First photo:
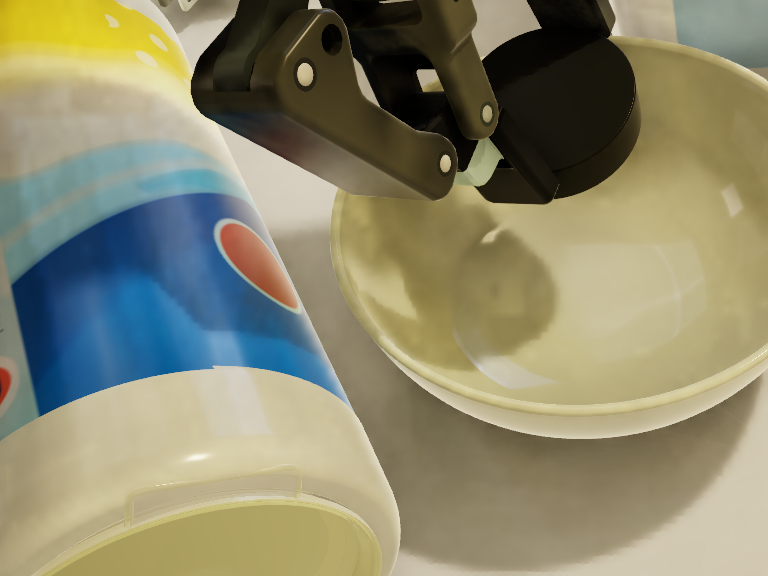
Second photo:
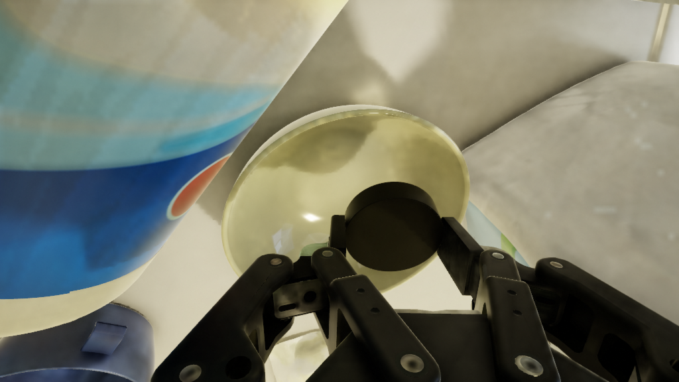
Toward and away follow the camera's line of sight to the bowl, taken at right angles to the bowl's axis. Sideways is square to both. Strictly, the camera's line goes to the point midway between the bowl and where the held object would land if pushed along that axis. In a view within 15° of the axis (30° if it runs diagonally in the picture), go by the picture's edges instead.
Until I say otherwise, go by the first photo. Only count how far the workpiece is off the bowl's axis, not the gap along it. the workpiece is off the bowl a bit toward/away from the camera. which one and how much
away, 20.4 mm
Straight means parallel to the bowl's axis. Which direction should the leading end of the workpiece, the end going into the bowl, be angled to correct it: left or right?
left
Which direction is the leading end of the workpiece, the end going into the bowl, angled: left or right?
right
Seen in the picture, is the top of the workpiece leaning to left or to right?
left
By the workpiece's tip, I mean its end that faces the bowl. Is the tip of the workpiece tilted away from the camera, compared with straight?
Yes
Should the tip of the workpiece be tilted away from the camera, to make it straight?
No
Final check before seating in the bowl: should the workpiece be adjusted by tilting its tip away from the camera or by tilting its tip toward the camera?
It should be adjusted by tilting its tip 12° toward the camera.
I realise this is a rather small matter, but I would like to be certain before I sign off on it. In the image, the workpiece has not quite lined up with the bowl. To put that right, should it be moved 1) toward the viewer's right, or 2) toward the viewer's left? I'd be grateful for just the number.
1
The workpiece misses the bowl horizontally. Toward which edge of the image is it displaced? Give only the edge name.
left
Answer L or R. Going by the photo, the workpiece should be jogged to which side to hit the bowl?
R
